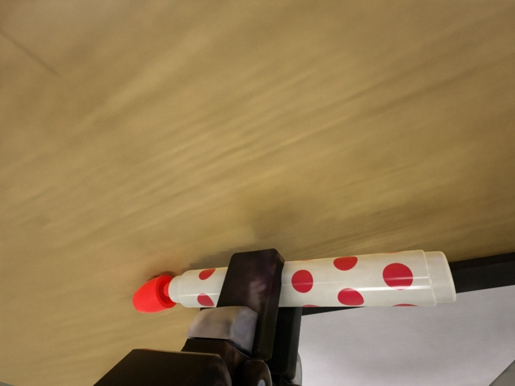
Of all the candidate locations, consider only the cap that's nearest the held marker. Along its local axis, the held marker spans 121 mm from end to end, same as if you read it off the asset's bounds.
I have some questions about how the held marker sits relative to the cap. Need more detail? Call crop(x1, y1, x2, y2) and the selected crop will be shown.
crop(120, 230, 250, 360)
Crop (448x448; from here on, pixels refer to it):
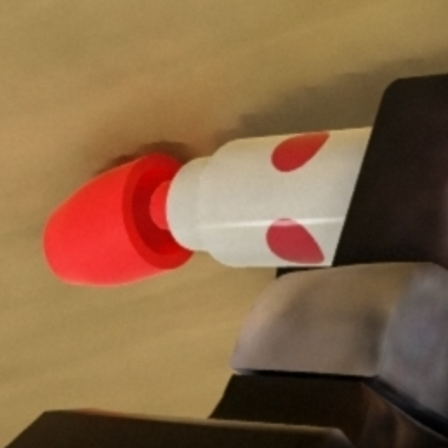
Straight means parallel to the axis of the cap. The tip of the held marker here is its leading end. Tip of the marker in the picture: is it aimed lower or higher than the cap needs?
higher
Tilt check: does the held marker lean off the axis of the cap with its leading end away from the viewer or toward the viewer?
away
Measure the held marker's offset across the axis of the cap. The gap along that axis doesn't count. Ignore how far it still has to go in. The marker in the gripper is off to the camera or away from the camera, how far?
To the camera, 4.6 mm.
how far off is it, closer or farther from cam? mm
closer, 4.6 mm
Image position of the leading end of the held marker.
[162, 205]
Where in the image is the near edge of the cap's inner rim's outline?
[133, 221]
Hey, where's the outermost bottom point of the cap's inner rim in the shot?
[175, 254]
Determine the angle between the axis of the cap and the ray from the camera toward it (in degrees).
49
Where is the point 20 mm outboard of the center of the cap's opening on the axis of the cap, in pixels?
[269, 172]
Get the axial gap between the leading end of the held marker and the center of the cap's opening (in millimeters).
3.9
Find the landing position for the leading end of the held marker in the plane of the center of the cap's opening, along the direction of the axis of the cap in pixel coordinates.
[142, 212]
